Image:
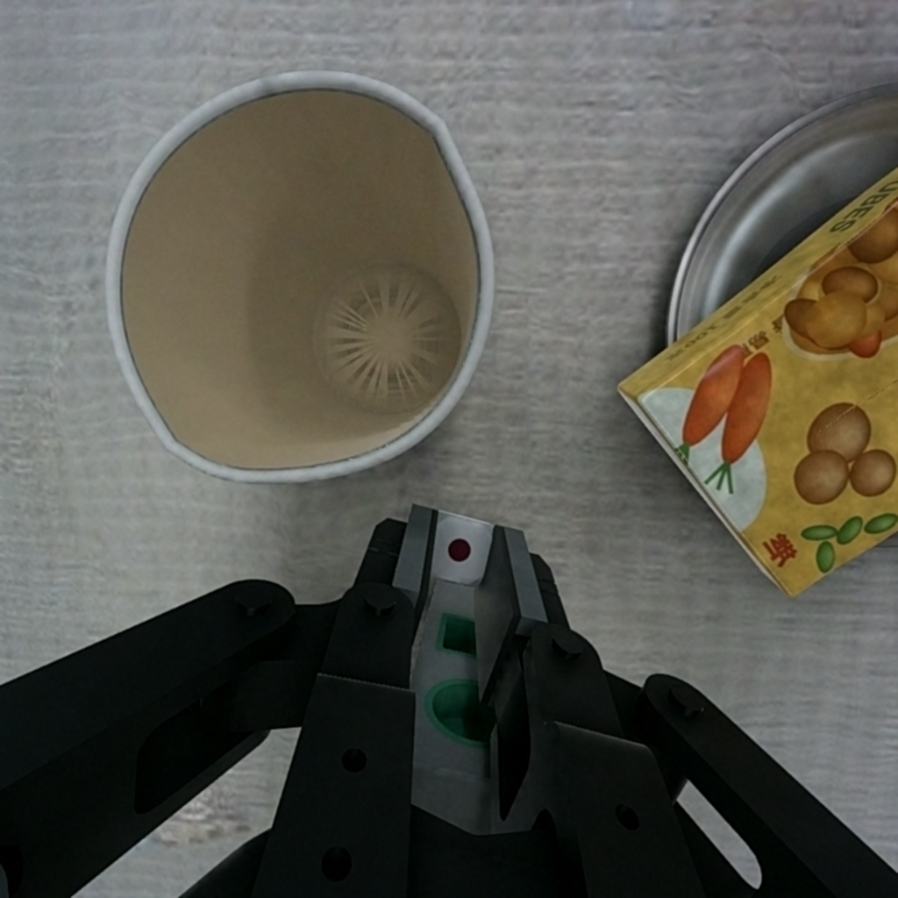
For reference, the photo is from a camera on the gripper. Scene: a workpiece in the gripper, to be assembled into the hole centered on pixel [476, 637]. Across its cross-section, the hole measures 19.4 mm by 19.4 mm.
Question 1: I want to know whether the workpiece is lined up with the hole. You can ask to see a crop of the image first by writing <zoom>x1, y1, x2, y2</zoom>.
<zoom>220, 470, 530, 780</zoom>
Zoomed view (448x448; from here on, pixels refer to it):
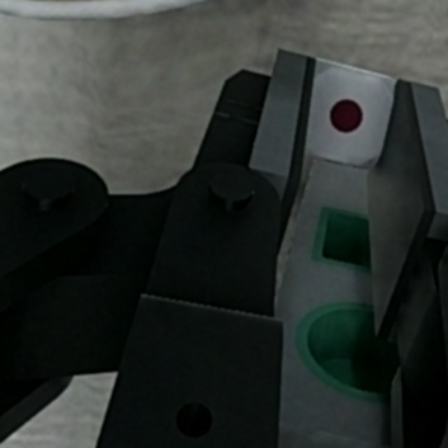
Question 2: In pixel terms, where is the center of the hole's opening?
(371, 242)
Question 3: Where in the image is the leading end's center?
(330, 153)
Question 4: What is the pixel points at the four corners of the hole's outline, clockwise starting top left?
(329, 211), (415, 229), (419, 278), (321, 257)
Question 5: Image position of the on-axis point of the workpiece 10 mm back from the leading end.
(343, 99)
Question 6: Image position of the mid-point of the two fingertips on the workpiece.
(342, 135)
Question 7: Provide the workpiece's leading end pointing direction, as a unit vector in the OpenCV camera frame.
[-0.25, 0.96, -0.10]
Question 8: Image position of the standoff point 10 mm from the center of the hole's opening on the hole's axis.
(380, 197)
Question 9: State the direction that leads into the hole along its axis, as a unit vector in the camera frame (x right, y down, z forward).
[-0.18, 0.98, 0.13]
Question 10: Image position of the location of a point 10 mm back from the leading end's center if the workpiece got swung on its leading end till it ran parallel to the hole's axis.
(339, 101)
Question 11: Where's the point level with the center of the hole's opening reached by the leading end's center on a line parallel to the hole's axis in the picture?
(308, 270)
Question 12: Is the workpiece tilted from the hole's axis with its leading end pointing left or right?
Left
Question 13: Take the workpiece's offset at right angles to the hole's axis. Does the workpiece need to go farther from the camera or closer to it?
Farther from the camera, by 15.6 mm.
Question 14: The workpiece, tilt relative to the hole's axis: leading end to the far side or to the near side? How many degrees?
14 deg to the near side
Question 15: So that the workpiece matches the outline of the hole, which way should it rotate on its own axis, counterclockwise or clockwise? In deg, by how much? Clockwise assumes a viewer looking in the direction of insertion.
8 deg clockwise
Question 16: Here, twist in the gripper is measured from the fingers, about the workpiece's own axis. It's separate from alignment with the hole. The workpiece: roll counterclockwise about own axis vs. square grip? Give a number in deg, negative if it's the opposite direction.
1
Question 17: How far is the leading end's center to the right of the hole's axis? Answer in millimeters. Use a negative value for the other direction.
-11.1
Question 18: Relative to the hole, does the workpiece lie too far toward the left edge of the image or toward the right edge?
It lies too far toward the left edge.
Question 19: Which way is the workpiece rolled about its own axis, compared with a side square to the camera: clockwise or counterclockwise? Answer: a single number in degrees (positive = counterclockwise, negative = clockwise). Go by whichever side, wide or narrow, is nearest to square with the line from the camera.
8
